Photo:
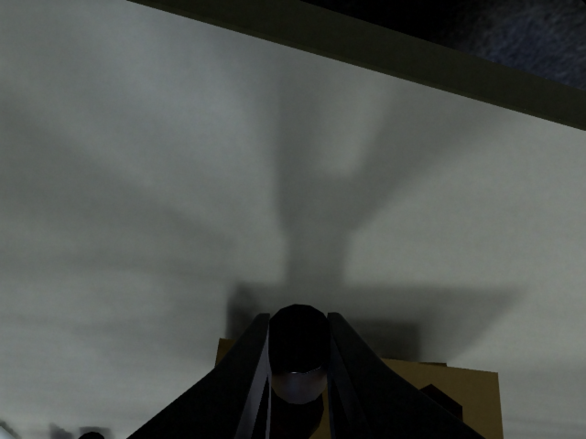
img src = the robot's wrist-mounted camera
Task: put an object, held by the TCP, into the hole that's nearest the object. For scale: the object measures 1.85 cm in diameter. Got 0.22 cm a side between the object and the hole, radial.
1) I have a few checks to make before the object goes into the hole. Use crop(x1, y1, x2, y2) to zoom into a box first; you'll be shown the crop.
crop(190, 219, 410, 439)
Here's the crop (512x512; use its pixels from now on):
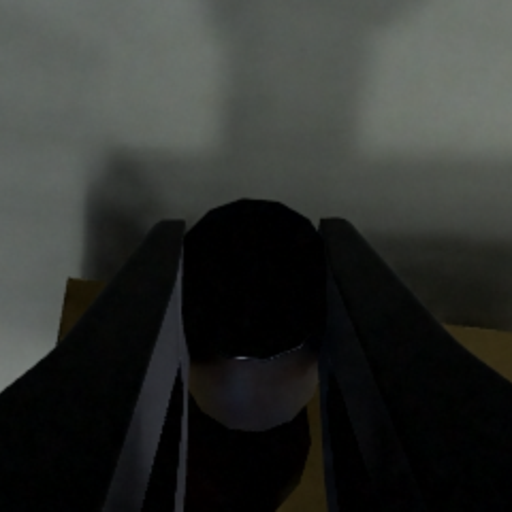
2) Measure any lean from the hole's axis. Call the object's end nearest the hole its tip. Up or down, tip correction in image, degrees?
Up 2°
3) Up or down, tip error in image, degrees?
Down 2°
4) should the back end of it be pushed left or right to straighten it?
right
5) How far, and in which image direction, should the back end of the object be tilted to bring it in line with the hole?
6° to the right
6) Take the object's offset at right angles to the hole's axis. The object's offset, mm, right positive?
3.4 mm
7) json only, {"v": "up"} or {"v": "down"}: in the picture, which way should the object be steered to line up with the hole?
{"v": "down"}
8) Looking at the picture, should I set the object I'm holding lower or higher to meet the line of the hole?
lower
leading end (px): (251, 358)
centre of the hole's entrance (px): (223, 432)
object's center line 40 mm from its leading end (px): (253, 285)
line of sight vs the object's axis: 10 deg
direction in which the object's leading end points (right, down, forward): [0.01, 0.47, 0.88]
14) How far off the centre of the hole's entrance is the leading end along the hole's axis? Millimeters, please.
Can't tell exactly from nearly end-on: about 0 to 11 mm. A side view would settle it.
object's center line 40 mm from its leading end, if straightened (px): (297, 301)
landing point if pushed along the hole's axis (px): (249, 360)
